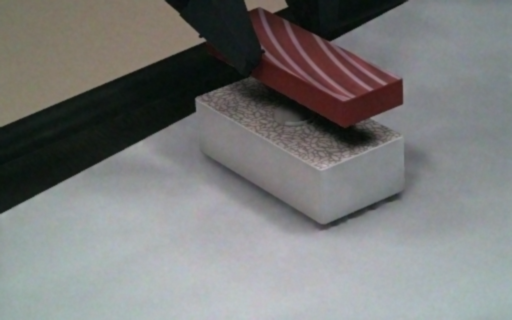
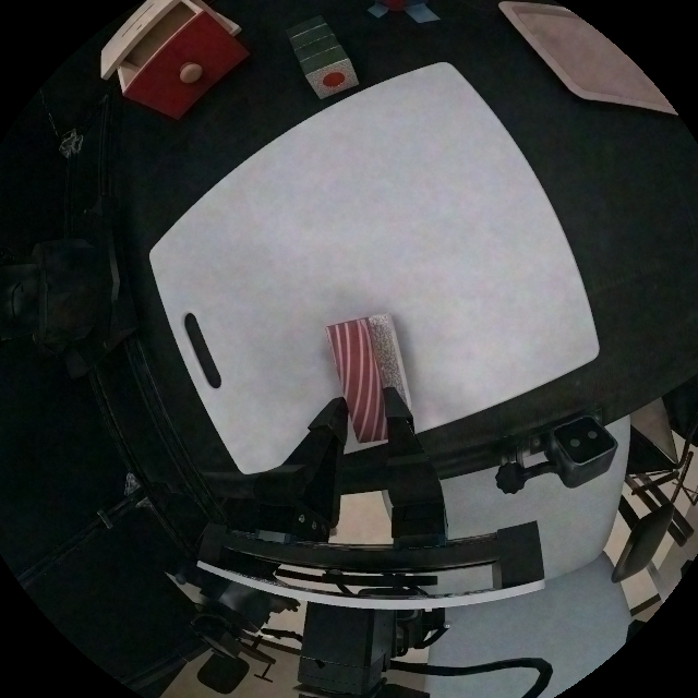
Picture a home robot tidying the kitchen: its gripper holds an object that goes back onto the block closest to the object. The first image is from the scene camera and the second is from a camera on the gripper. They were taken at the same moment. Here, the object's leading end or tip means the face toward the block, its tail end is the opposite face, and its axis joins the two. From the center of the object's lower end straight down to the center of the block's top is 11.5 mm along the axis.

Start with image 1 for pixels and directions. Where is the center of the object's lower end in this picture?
(301, 77)
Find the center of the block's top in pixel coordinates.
(295, 112)
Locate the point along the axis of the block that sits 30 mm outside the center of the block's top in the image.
(291, 31)
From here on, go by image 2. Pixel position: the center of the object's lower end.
(364, 380)
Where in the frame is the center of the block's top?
(373, 373)
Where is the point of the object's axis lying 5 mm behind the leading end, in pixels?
(362, 382)
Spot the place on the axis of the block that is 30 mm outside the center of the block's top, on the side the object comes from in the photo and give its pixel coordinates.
(363, 388)
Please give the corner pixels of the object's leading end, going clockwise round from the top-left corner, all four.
(329, 325), (368, 315), (397, 431), (361, 436)
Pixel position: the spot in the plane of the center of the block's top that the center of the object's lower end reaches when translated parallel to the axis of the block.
(368, 374)
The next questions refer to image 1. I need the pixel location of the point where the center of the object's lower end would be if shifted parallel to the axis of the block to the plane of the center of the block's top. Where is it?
(303, 108)
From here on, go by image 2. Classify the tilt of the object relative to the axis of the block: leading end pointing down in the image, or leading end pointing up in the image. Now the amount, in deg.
1° down
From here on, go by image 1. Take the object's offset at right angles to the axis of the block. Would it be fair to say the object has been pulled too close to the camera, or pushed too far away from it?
pushed
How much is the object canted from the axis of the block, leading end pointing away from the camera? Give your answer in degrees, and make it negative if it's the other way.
1
